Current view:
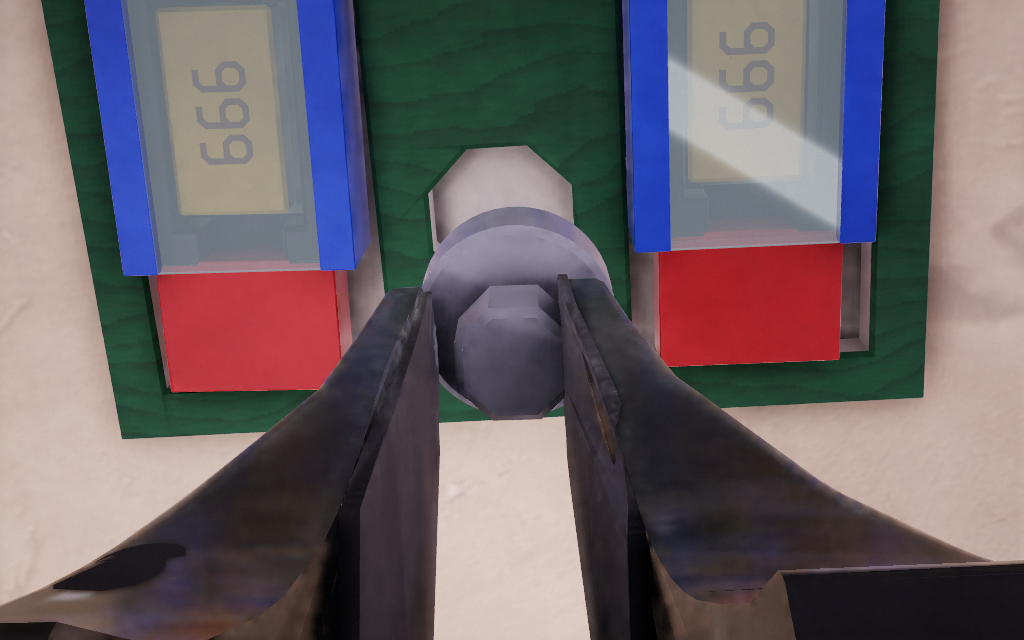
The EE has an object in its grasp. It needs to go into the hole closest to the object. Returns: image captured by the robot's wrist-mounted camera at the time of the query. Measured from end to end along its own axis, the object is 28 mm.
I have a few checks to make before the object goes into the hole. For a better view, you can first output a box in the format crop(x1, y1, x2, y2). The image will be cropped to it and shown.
crop(190, 0, 700, 510)
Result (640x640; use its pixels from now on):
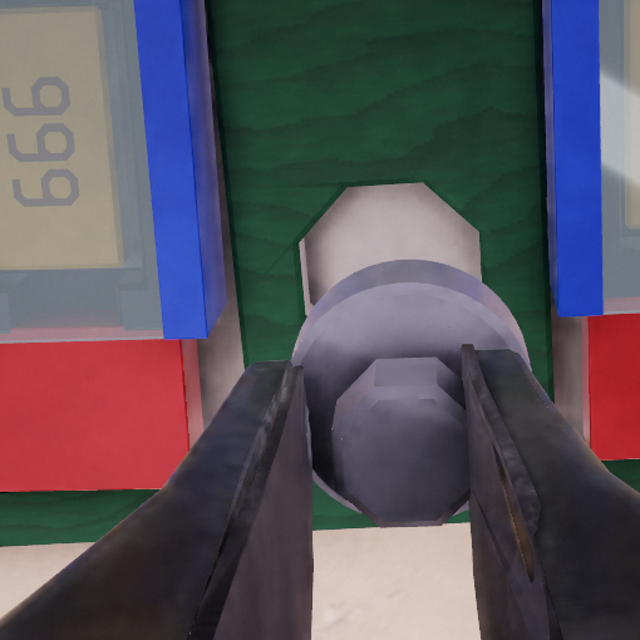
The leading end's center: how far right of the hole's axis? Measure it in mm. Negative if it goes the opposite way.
5
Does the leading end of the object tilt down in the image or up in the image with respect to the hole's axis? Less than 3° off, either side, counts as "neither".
neither
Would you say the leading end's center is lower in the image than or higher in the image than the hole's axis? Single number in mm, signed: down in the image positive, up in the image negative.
-8
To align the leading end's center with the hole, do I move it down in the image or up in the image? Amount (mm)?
Down, 8 mm
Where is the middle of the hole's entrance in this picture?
(390, 275)
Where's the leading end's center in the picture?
(410, 372)
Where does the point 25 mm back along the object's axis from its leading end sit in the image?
(408, 450)
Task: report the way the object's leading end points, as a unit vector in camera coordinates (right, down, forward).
[0.01, -0.31, 0.95]
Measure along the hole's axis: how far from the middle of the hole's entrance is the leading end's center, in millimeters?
Unclear when looking along the axis: about 66 to 91 mm. A side view would help.
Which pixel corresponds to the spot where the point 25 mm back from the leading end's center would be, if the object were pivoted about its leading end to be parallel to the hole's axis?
(404, 451)
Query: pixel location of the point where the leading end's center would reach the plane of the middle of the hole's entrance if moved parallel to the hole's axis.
(422, 226)
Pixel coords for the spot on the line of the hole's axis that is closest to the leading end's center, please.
(364, 441)
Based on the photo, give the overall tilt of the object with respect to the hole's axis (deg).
1°
